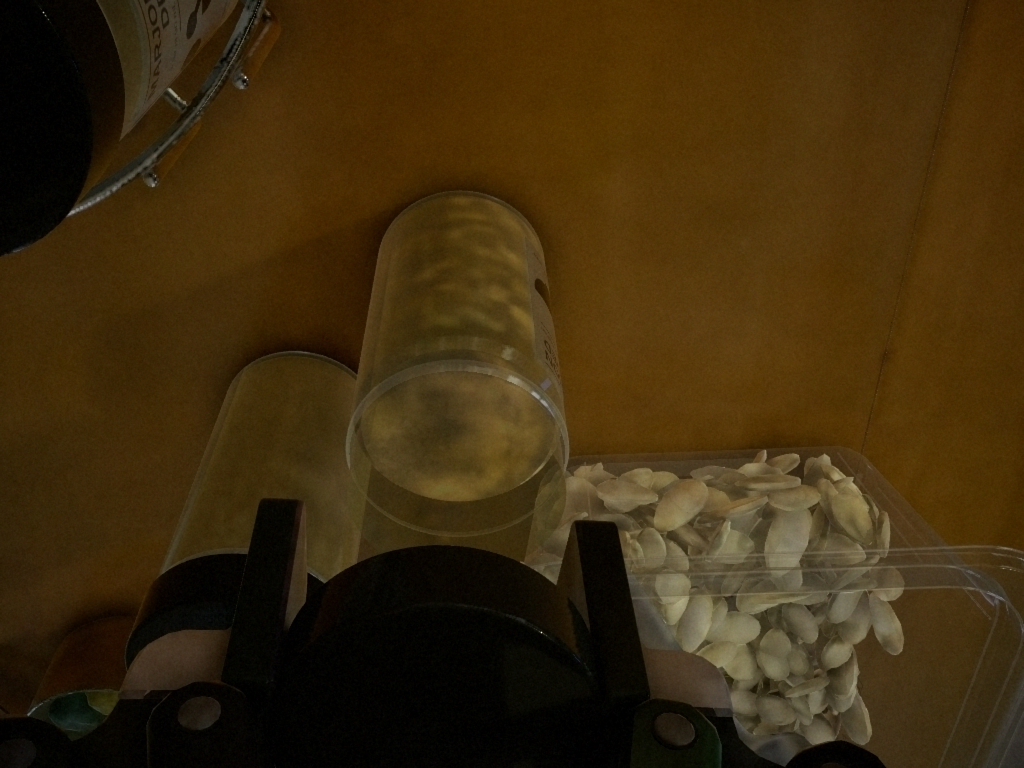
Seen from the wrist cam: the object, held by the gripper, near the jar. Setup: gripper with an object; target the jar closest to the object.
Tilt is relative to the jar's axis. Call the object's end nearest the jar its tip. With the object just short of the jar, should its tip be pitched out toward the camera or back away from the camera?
Out toward the camera
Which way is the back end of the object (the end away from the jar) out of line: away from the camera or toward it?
Toward it
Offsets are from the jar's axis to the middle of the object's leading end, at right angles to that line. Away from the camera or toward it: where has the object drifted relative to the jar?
Toward it
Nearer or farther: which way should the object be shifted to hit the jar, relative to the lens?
Farther
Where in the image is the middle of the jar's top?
[457, 499]
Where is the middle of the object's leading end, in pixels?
[439, 672]
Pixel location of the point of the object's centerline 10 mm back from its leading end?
[438, 725]
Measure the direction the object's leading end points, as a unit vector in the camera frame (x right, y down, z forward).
[-0.05, -0.43, 0.90]
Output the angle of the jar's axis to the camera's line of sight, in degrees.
43
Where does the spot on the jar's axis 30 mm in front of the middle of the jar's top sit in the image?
[452, 633]
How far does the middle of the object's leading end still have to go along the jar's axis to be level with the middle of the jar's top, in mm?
39.4 mm
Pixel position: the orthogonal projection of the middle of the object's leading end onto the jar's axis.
[450, 684]
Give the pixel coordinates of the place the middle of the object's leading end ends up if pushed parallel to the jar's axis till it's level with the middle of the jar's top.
[448, 487]
